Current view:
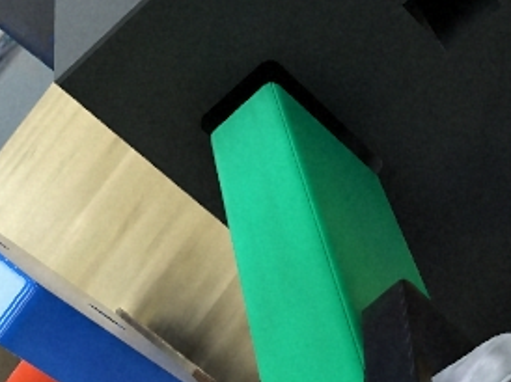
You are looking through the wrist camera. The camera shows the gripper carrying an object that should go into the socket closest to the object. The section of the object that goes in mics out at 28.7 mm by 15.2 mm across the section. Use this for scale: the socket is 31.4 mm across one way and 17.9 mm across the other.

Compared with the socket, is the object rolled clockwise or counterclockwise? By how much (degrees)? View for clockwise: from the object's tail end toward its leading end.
0°

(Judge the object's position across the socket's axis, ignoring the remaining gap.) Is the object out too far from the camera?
No

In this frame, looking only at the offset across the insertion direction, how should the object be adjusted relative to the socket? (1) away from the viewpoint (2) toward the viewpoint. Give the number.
1

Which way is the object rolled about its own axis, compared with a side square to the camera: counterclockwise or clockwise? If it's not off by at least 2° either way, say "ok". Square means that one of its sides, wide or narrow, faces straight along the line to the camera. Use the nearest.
Counterclockwise

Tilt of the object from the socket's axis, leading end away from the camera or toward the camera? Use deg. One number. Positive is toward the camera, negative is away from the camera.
0
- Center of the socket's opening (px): (293, 145)
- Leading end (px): (296, 159)
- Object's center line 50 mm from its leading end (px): (350, 328)
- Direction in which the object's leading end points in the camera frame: [-0.19, -0.47, 0.86]
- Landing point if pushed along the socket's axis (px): (289, 136)
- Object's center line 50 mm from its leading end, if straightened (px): (351, 330)
